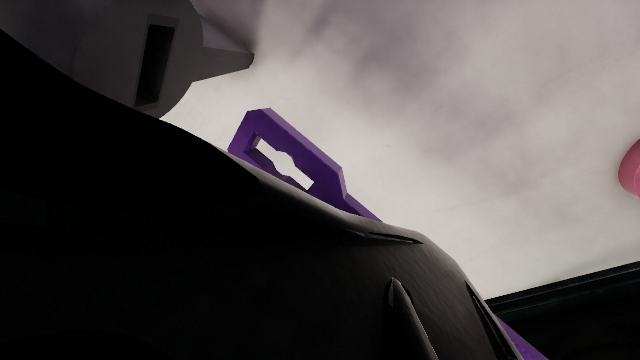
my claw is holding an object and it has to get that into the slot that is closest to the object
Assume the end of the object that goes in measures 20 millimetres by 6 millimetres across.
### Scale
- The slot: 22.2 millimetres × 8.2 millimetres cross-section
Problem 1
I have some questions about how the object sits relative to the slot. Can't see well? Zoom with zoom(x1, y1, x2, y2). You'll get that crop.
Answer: zoom(40, 0, 350, 310)
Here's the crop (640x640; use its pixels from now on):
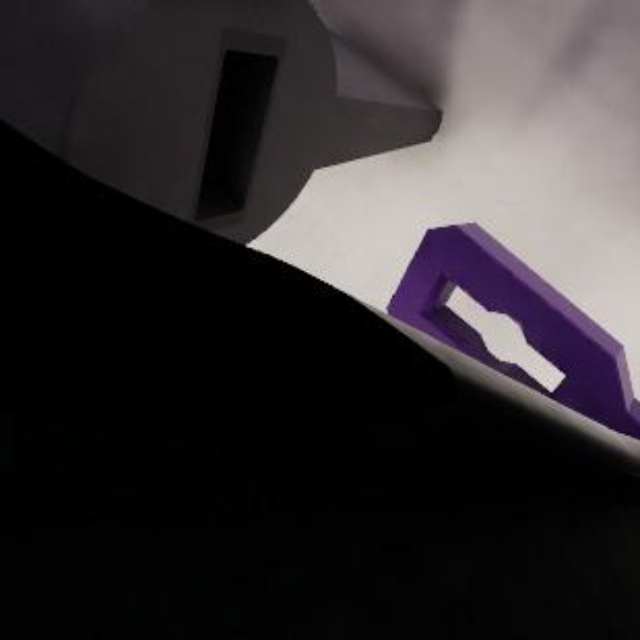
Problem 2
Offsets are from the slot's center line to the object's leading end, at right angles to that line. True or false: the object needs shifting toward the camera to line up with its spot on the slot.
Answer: True
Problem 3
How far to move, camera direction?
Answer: 3.9 mm toward the camera.
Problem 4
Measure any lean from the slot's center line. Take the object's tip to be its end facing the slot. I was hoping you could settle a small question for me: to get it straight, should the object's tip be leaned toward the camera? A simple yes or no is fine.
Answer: Yes
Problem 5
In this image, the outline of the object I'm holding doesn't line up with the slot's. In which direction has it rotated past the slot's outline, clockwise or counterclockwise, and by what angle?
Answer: Clockwise, 2°.
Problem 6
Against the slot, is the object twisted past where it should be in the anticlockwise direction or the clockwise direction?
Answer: clockwise
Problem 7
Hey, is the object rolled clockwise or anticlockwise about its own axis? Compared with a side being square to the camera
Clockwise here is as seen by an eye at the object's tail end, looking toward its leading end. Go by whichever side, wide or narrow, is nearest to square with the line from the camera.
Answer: anticlockwise
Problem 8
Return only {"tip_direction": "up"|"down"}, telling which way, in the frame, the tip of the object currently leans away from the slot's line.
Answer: {"tip_direction": "up"}
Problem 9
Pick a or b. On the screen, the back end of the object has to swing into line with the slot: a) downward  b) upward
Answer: b
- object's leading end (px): (417, 267)
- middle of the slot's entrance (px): (235, 141)
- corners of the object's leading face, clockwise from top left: (431, 219), (455, 217), (405, 307), (380, 316)
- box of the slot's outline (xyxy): [194, 49, 279, 221]
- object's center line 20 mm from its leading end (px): (524, 356)
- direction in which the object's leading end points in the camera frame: [-0.77, -0.64, -0.01]
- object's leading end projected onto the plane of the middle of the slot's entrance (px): (250, 156)
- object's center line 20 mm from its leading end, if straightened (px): (533, 344)
